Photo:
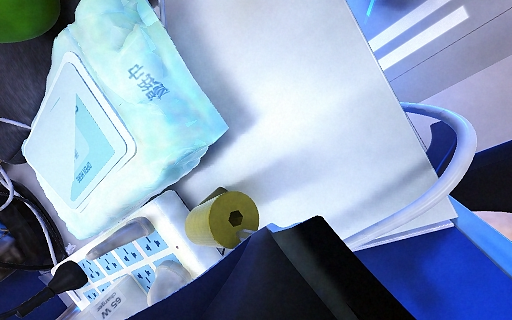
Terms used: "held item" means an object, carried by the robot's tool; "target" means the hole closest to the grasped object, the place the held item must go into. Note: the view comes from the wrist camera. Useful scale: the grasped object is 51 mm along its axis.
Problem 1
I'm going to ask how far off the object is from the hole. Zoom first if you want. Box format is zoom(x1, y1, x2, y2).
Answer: zoom(200, 180, 300, 280)
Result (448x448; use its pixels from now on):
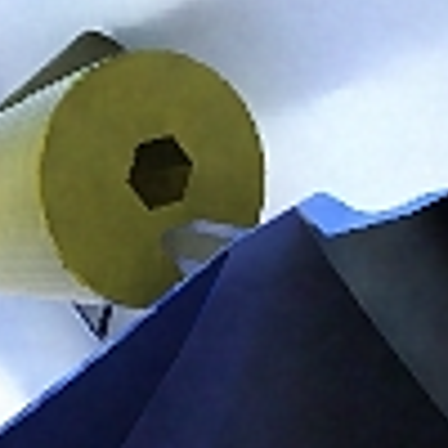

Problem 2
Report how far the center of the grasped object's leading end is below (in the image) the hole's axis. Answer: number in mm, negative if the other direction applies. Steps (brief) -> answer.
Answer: Leading end at (170, 242), hole at (160, 172)
Gap along the axis ≈ 2.8 mm
Pushed straight in, it lands at (159, 242)
Its miss has a component of 69.8 px toward the bottom of the picture
Scale that way ≈ 9.19 px/mm
Offset = 69.8 / 9.19 = 7.6 mm
Final answer: 7.6

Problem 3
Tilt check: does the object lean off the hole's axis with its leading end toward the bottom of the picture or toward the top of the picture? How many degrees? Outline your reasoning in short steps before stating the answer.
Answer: Leading end at (170, 242)
10 mm back along its center line: (215, 252)
If it were straight, that would be at (212, 240)
The difference has a component of 13.1 px toward the bottom of the picture
At about 10.59 px/mm, that's 13.1 / 10.59 = 1.2 mm
Its tail end leans asin(1.2 / 10) = 7° that way, so its leading end points toward the top of the picture
Final answer: 7° up

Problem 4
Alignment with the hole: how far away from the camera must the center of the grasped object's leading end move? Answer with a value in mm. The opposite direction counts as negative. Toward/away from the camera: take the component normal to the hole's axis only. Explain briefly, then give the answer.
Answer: Leading end at (170, 242), hole at (160, 172)
Gap along the axis ≈ 2.8 mm
Pushed straight in, it lands at (159, 242)
Its miss has a component of 6.5 px nearer to the camera
Scale that way ≈ 8.01 px/mm
Offset = 6.5 / 8.01 = 0.8 mm
Final answer: 0.8

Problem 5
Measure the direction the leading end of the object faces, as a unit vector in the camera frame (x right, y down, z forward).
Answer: [-0.53, 0.20, 0.82]

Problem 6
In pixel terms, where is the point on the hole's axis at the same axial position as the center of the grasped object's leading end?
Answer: (171, 170)
